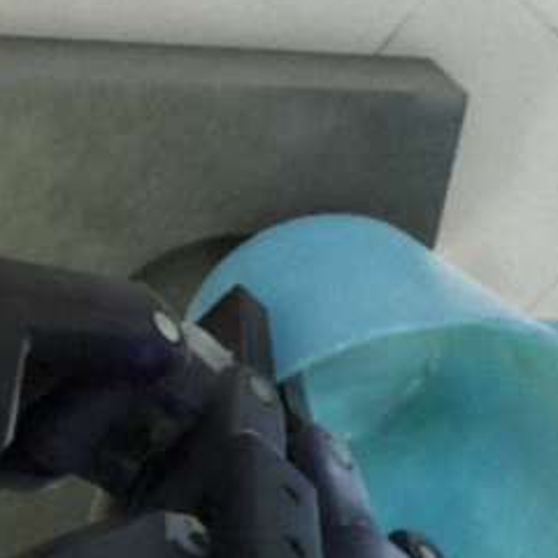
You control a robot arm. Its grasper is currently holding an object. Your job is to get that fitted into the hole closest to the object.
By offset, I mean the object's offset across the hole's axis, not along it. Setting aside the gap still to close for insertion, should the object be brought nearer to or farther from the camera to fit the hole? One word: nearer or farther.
farther
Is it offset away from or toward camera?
Toward
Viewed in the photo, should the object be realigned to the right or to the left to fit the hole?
Left
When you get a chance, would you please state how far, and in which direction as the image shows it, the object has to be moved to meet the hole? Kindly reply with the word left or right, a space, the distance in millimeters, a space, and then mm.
left 23.8 mm
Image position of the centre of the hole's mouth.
(227, 353)
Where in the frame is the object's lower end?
(313, 327)
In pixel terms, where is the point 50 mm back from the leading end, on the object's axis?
(376, 476)
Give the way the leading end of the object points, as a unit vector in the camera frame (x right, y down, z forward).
[-0.26, -0.42, 0.87]
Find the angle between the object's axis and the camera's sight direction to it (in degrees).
40°
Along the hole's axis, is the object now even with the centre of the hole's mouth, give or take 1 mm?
no
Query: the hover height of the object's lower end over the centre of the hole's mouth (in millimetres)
23.4 mm
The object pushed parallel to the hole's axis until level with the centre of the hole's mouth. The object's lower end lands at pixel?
(292, 275)
